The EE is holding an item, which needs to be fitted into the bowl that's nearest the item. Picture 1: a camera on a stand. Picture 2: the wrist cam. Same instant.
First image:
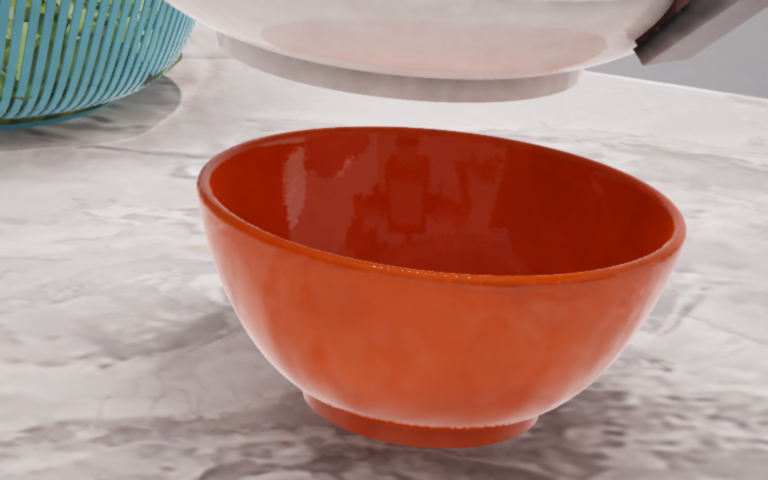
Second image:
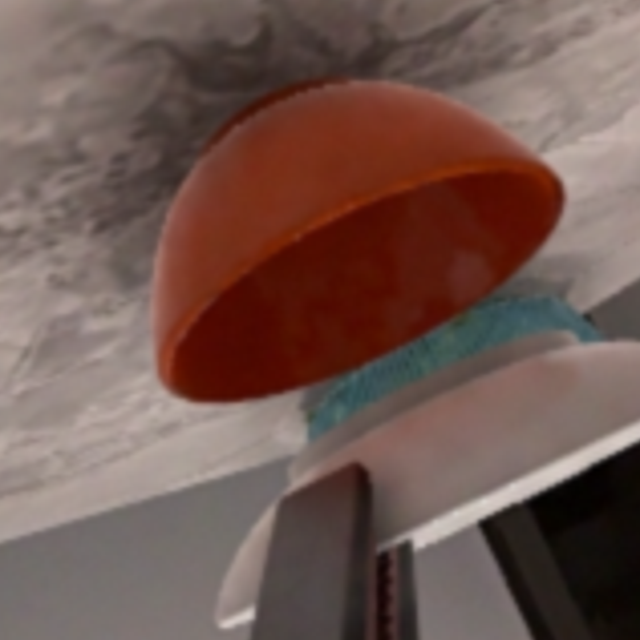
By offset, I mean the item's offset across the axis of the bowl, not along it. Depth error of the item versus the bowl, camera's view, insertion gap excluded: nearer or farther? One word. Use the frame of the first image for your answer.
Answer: farther
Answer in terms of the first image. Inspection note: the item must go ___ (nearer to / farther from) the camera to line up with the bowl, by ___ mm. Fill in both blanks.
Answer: Nearer to, 17 mm
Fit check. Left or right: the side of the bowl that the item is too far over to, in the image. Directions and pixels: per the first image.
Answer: Left
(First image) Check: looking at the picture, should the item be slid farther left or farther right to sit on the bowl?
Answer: Farther right
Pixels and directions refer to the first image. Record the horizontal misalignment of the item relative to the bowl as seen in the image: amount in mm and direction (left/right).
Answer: 13 mm left
